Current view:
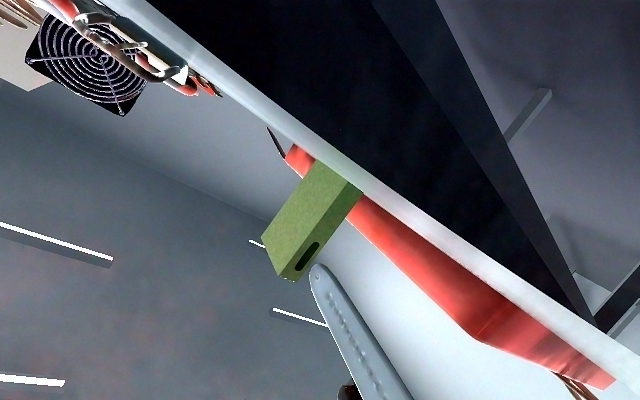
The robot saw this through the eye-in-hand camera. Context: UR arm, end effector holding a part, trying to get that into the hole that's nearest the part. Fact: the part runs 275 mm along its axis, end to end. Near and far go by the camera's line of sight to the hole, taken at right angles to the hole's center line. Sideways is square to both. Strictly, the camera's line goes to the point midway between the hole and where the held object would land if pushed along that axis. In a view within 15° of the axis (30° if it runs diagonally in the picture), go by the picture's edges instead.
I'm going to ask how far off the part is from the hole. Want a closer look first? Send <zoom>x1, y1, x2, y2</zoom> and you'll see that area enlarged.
<zoom>240, 190, 390, 340</zoom>
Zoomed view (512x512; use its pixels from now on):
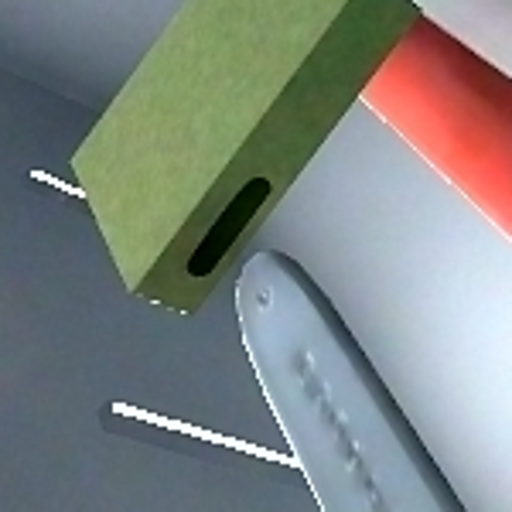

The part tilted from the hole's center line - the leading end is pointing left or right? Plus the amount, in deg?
Right, 2°

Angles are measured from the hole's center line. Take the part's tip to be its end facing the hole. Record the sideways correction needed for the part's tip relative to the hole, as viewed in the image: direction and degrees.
Left, 2°

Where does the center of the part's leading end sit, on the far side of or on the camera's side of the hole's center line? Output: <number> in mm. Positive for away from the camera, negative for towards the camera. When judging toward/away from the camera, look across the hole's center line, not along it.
4.1

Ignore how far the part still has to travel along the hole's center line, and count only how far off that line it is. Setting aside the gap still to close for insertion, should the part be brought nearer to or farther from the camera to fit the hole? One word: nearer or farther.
nearer

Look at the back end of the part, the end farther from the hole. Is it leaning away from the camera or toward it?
Toward it

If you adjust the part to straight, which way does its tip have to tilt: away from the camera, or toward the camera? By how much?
Toward the camera, 3 degrees
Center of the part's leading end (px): [250, 265]
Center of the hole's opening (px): [228, 227]
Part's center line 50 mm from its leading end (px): [358, 457]
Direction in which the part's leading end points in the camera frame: [-0.34, -0.37, 0.86]
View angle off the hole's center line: 41°
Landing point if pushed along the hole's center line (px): [234, 241]
